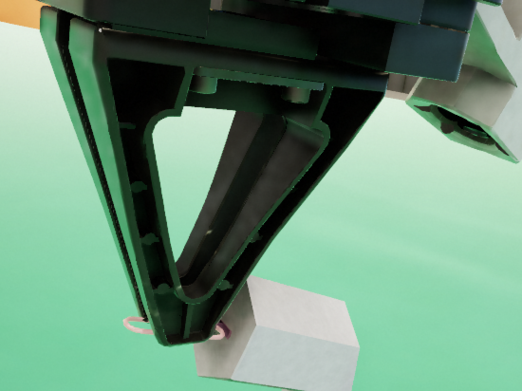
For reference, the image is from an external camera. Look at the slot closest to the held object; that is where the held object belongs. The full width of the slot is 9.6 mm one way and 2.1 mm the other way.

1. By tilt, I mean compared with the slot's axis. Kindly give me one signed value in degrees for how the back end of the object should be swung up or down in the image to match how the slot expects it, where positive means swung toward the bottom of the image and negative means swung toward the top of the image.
-5°
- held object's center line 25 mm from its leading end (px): (135, 323)
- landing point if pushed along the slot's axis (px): (224, 331)
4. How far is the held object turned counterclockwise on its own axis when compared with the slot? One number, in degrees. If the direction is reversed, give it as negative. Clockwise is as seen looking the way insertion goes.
0
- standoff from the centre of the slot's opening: 0.4 mm
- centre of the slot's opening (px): (221, 325)
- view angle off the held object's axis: 58°
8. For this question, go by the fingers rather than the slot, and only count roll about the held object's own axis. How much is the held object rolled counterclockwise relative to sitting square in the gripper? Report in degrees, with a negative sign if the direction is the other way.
0
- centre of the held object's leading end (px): (223, 331)
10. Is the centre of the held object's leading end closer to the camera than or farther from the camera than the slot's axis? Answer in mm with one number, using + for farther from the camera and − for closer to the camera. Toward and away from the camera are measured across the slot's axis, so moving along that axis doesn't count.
-2.2
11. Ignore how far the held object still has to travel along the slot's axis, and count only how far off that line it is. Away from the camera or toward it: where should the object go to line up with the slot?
Away from it
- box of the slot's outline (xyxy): [213, 314, 229, 337]
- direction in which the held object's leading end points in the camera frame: [0.79, 0.18, 0.59]
